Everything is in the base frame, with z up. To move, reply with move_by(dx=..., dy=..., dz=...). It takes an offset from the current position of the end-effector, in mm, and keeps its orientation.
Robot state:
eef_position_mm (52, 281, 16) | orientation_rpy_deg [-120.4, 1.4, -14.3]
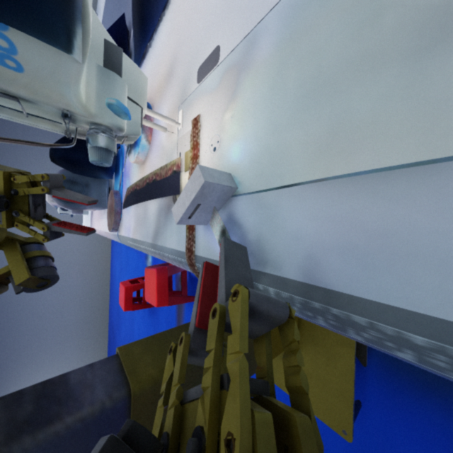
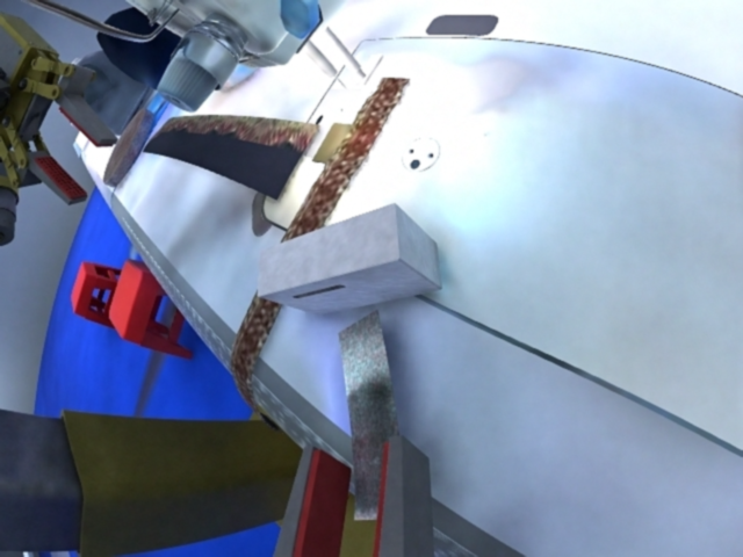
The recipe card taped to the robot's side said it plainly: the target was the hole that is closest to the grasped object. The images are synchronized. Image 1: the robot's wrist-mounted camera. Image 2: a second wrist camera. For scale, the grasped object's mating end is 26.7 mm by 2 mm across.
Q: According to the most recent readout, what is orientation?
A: [-120.4, 1.4, -14.3]
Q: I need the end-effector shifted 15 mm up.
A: move_by(dx=0, dy=0, dz=15)
